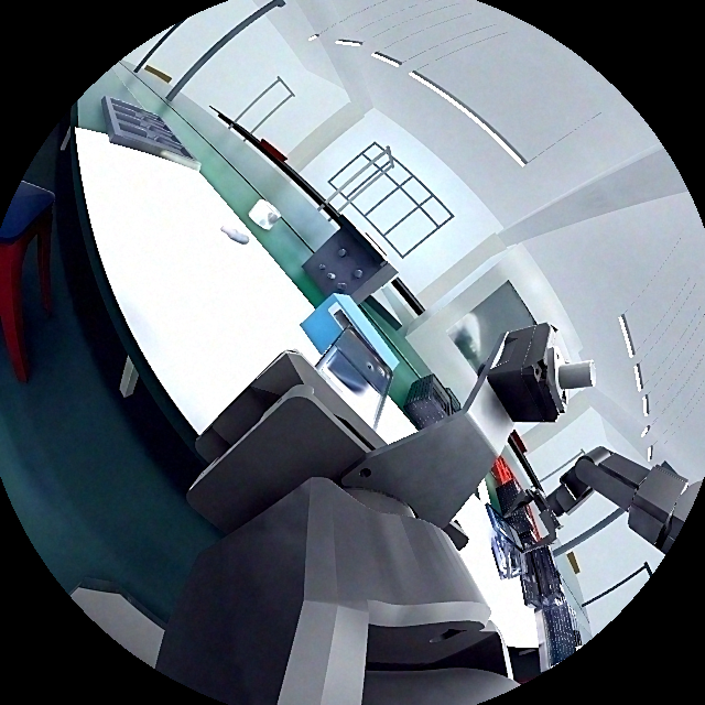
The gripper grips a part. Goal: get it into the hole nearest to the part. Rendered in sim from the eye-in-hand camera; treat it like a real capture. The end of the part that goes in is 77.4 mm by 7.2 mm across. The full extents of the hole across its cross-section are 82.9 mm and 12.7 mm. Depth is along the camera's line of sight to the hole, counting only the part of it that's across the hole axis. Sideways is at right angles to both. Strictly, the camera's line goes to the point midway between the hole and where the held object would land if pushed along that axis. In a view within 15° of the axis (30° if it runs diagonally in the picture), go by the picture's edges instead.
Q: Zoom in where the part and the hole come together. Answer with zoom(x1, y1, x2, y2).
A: zoom(300, 270, 450, 420)
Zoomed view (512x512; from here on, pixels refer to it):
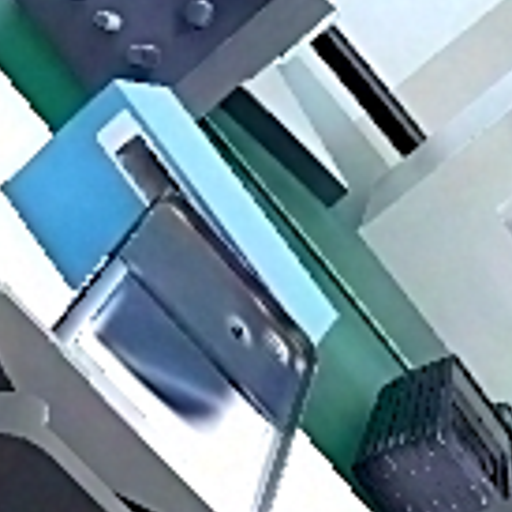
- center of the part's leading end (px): [242, 273]
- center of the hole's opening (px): [194, 235]
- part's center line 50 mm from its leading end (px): [202, 351]
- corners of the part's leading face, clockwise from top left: [166, 202], [181, 190], [315, 342], [300, 352]
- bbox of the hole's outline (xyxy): [113, 131, 278, 341]
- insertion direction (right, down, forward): [0.32, -0.16, 0.93]
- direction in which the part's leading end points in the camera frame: [0.29, -0.45, 0.85]
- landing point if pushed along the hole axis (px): [250, 268]
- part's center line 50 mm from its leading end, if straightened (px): [196, 300]
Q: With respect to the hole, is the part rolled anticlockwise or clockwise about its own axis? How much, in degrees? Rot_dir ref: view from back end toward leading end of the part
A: 0 degrees
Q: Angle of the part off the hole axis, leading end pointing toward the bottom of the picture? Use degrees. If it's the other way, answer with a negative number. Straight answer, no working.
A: -16
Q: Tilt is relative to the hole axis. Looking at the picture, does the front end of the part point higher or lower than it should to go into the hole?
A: higher
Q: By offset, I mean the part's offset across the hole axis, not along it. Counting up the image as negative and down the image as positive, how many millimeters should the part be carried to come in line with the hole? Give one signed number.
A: -18 mm
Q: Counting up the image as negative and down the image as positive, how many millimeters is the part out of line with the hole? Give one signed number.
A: +18 mm
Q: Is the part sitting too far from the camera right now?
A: No
